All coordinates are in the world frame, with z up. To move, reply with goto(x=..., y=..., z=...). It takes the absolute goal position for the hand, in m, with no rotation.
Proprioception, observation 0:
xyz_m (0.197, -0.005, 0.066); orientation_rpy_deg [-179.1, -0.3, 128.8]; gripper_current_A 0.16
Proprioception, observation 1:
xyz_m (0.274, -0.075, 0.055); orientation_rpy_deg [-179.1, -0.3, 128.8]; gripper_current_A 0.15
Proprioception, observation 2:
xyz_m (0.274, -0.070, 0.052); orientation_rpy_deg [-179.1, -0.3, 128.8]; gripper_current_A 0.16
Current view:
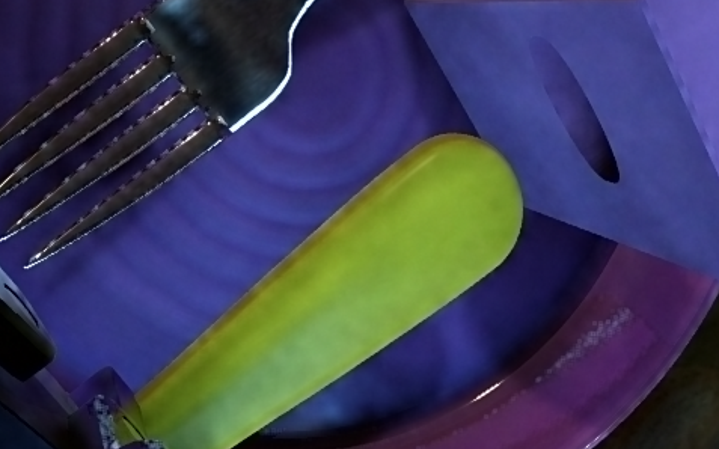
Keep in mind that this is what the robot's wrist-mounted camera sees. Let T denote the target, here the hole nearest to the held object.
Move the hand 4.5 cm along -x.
goto(x=0.229, y=-0.070, z=0.052)
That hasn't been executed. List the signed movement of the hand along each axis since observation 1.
(0.000, 0.005, -0.003)
